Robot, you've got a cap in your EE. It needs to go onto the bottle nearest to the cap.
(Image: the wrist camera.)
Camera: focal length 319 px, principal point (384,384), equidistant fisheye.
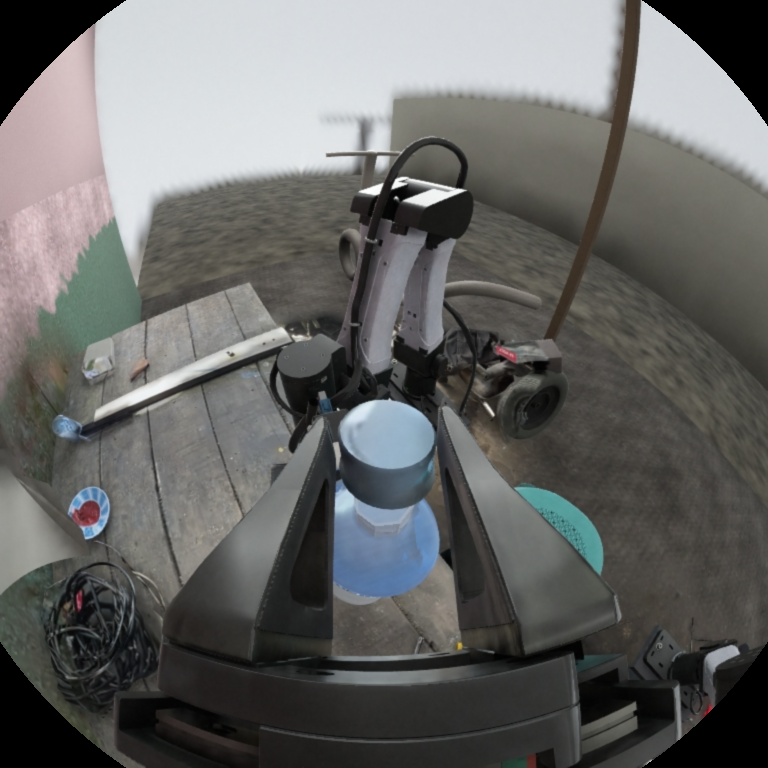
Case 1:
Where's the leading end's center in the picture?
(387,468)

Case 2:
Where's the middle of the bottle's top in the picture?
(384,498)

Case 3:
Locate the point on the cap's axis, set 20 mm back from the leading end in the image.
(391,431)

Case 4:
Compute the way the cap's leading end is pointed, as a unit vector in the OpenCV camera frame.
[-0.05, 0.77, 0.64]

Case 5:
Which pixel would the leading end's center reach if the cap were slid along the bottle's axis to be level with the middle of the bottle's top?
(382,506)

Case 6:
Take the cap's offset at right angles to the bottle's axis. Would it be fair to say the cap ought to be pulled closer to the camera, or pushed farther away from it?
pushed

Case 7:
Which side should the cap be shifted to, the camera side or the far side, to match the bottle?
The far side, 4.4 mm.

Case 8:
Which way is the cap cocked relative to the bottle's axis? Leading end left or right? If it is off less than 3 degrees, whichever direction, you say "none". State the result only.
none
